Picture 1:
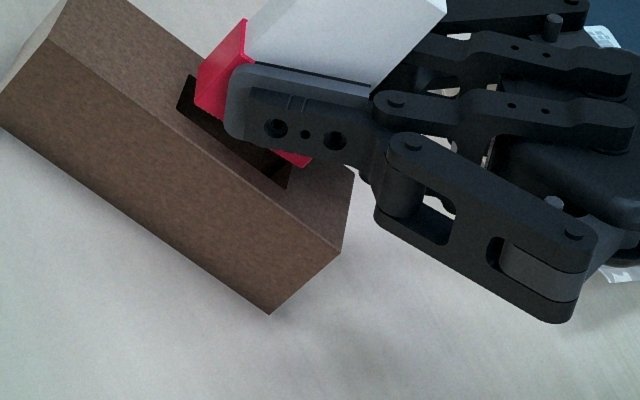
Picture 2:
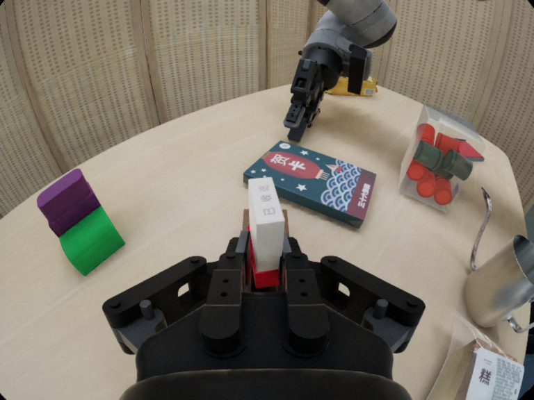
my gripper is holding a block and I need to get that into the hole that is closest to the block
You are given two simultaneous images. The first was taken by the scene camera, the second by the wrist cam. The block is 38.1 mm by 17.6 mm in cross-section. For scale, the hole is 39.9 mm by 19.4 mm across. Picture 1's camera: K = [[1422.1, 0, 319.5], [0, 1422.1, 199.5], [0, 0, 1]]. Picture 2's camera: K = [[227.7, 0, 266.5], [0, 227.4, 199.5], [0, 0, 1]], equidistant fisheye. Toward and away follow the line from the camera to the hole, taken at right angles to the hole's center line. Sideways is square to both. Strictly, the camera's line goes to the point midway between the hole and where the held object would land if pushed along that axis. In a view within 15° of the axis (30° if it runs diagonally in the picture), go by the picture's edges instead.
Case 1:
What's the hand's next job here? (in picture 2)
Roll the block 9° clockwise, as seen from its back end. Then slide it straight in.

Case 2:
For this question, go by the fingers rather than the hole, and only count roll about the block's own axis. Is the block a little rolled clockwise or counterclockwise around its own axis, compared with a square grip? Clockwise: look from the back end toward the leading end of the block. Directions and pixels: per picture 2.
counterclockwise
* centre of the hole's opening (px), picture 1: [237, 131]
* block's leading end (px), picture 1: [250, 117]
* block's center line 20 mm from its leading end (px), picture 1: [293, 74]
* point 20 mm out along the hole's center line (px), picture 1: [280, 89]
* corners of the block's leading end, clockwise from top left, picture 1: [197, 65], [303, 130], [302, 169], [193, 104]
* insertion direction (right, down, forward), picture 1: [-0.63, 0.57, 0.52]
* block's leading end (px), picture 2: [264, 263]
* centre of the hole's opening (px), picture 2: [263, 267]
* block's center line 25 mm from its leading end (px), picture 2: [264, 243]
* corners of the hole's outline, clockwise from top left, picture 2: [251, 245], [275, 245], [277, 291], [250, 292]
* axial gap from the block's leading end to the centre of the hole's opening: 6.3 mm
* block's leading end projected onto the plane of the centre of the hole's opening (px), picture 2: [263, 267]
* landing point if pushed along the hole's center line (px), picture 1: [237, 131]
